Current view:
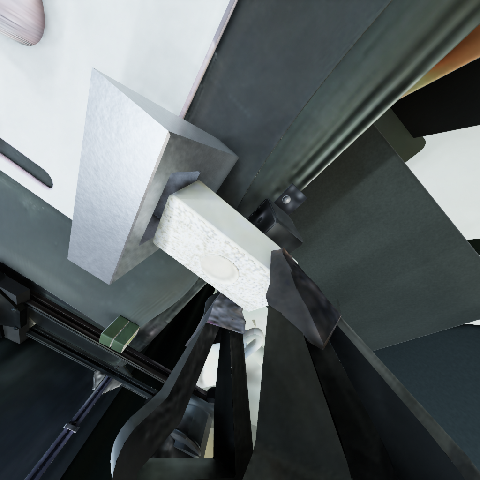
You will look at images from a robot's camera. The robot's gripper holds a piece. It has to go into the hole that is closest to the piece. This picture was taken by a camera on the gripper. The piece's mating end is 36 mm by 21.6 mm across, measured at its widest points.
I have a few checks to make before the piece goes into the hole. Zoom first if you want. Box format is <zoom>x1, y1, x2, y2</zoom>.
<zoom>90, 110, 310, 330</zoom>
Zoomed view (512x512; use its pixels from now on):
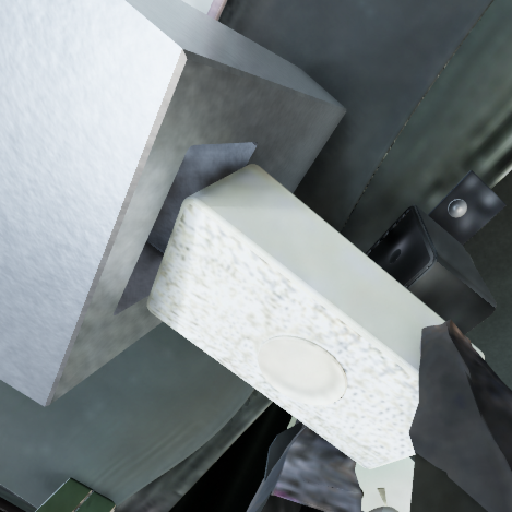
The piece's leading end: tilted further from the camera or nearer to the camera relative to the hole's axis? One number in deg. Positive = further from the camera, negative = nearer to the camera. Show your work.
Leading end at (195, 236)
50 mm back along its center line: (371, 369)
If it were straight, that would be at (373, 369)
The difference has a component of 1.7 px further from the camera
At about 1.32 px/mm, that's 1.7 / 1.32 = 1.3 mm
Its tail end leans asin(1.3 / 50) = 1° that way, so its leading end points nearer to the camera
Answer: -1
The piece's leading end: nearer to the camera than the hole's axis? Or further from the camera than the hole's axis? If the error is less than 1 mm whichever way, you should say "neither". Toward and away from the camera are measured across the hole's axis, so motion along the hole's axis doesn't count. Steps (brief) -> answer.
Leading end at (195, 236), hole at (187, 226)
Gap along the axis ≈ 1.4 mm
Pushed straight in, it lands at (189, 231)
Its miss has a component of 4.7 px further from the camera
Scale that way ≈ 1.65 px/mm
Offset = 4.7 / 1.65 = 2.8 mm
Answer: Further
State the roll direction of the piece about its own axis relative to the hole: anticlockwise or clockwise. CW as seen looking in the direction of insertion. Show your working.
Across its leading end, its midline runs from (159, 260) to (223, 216)
Matched to the hole, that would run from (163, 251) to (219, 223)
So it's rolled about 13° anticlockwise
Answer: Anticlockwise
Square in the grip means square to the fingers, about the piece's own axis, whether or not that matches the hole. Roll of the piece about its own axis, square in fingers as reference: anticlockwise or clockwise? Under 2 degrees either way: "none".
none
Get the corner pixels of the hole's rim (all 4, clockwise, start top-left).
(189, 145), (259, 141), (186, 272), (111, 317)
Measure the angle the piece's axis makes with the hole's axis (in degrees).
1
